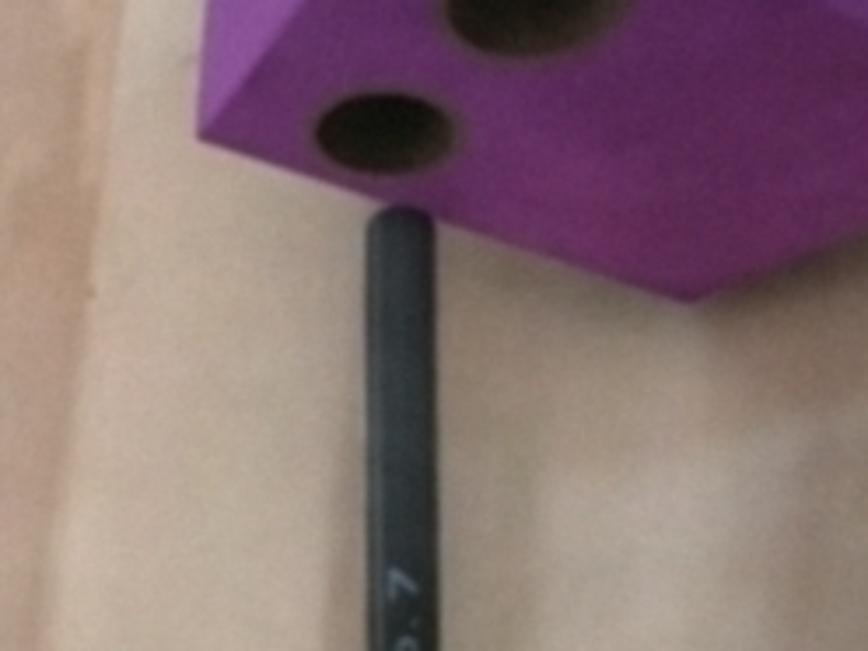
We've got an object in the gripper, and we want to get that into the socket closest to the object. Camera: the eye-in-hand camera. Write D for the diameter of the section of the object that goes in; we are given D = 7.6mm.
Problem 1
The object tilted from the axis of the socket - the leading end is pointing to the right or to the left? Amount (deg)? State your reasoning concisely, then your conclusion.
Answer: Leading end at (399, 206)
30 mm back along its center line: (402, 522)
If it were straight, that would be at (380, 514)
The difference has a component of 23.5 px to the right
At about 10.53 px/mm, that's 23.5 / 10.53 = 2.2 mm
Its tail end leans asin(2.2 / 30) = 4° that way, so its leading end points to the left
Answer: 4 degrees left
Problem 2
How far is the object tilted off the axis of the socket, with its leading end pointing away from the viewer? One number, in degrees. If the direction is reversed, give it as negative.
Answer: -9
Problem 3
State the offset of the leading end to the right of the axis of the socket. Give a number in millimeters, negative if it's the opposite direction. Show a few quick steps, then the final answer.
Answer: Leading end at (399, 206), socket at (384, 136)
Gap along the axis ≈ 5.3 mm
Pushed straight in, it lands at (402, 153)
Its miss has a component of 19.1 px to the right
Scale that way ≈ 10.59 px/mm
Offset = 19.1 / 10.59 = 1.8 mm
Answer: 1.8
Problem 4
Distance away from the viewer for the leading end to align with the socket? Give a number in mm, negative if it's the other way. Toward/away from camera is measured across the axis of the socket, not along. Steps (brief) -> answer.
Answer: Leading end at (399, 206), socket at (384, 136)
Gap along the axis ≈ 5.3 mm
Pushed straight in, it lands at (402, 153)
Its miss has a component of 17.2 px away from the viewer
Scale that way ≈ 6.06 px/mm
Offset = 17.2 / 6.06 = 2.8 mm
Answer: -2.8
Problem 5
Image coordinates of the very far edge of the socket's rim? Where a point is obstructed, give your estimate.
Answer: (382, 174)
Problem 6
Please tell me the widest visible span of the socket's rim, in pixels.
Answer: 139
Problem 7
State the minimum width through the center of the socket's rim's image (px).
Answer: 80
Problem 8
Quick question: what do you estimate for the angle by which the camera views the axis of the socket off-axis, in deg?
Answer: 59
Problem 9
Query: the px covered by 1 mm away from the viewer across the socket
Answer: 6.2
